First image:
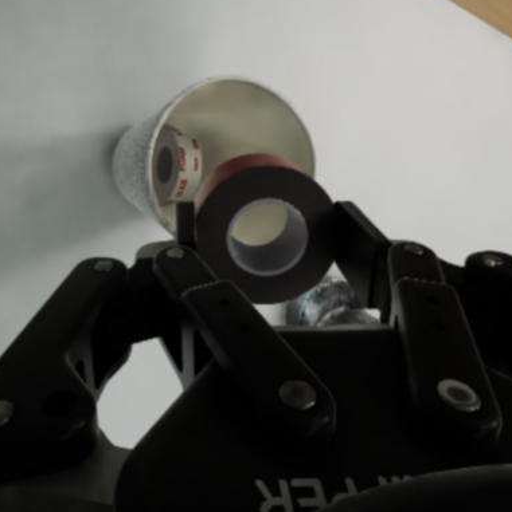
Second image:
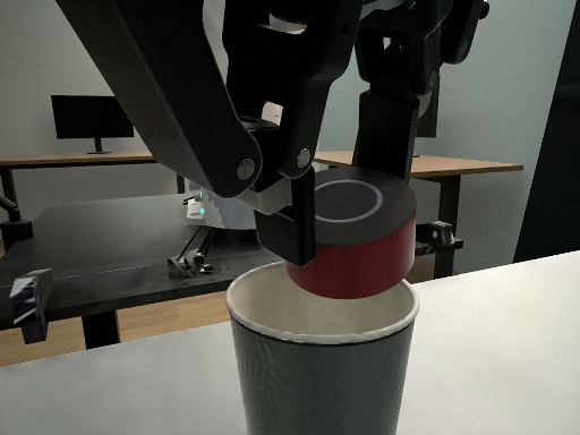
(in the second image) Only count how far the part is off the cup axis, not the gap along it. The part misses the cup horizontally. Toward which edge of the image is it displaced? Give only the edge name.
right
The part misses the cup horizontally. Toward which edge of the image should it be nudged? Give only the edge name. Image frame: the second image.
left
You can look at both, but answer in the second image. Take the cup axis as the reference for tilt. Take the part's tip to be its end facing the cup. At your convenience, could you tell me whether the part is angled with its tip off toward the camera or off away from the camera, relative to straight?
Away
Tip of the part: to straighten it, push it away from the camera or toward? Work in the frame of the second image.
Toward
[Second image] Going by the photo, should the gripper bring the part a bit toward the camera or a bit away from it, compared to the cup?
A bit away from the camera, 16 mm.
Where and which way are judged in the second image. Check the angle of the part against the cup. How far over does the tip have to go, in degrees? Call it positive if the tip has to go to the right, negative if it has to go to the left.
-5°
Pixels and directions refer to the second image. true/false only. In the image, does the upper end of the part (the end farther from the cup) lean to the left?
true
